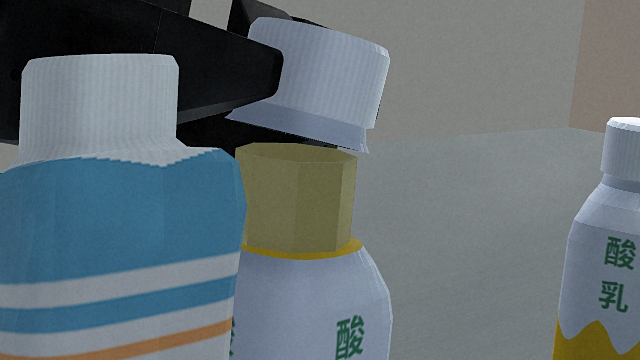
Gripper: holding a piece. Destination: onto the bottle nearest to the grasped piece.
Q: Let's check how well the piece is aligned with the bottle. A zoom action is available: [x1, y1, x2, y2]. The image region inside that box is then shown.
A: [210, 0, 410, 200]
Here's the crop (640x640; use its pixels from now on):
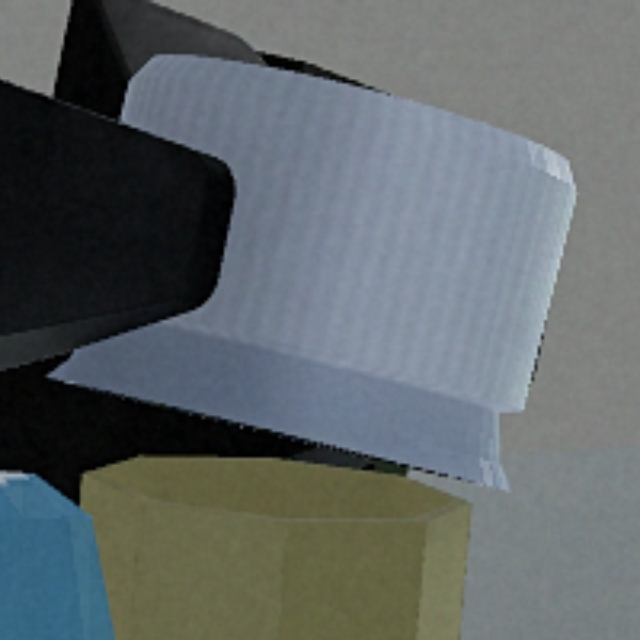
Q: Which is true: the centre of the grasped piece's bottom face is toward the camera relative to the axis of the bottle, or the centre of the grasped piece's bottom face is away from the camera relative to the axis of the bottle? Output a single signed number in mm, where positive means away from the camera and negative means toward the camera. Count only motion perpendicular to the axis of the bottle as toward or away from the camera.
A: -0.3
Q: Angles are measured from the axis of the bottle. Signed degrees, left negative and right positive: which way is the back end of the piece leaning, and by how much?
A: +9.1°
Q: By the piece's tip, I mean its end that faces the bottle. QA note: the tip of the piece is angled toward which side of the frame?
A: Left
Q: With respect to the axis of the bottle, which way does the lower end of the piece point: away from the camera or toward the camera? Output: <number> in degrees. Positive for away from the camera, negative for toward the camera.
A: -8.8
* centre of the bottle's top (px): x=277, y=487
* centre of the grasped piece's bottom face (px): x=280, y=435
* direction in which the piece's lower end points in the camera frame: [-0.24, 0.97, 0.03]
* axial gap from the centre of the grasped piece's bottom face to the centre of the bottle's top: 4.3 mm
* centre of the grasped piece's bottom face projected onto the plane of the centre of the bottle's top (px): x=276, y=488
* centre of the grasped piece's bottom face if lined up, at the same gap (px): x=282, y=434
